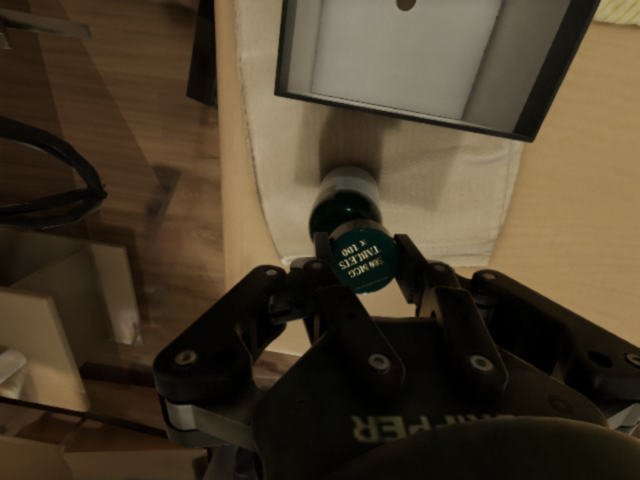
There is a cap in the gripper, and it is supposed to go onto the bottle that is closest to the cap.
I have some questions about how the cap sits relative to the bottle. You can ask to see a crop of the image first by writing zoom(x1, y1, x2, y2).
zoom(270, 180, 420, 330)
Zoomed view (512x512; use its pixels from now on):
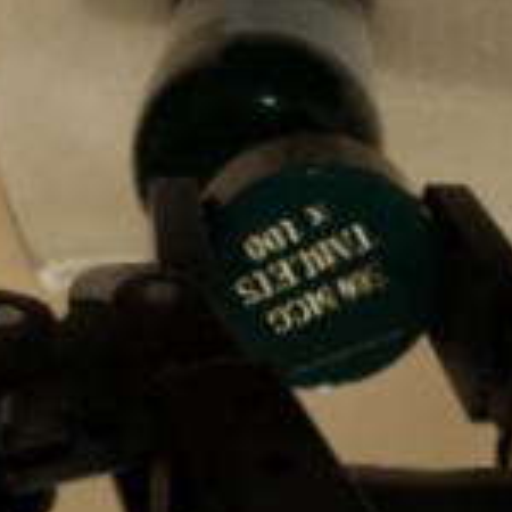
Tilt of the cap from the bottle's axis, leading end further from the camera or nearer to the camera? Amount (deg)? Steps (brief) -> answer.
If it were straight, the cap would be seen about 28° from end-on
It's seen about 27° from end-on
Its tail end leans 28 - 27 = 1° nearer to the camera, so its leading end points further from the camera
Answer: 1° further
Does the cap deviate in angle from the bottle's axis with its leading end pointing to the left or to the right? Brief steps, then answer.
Leading end at [306, 245]
10 mm back along its center line: [314, 273]
If it were straight, that would be at [306, 275]
The difference has a component of 7.7 px to the right
At about 6.43 px/mm, that's 7.7 / 6.43 = 1.2 mm
Its tail end leans asin(1.2 / 10) = 7° that way, so its leading end points to the left
Answer: left
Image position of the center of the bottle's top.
[249, 221]
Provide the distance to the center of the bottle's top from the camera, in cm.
18.0 cm
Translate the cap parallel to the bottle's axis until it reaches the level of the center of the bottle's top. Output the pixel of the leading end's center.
[306, 225]
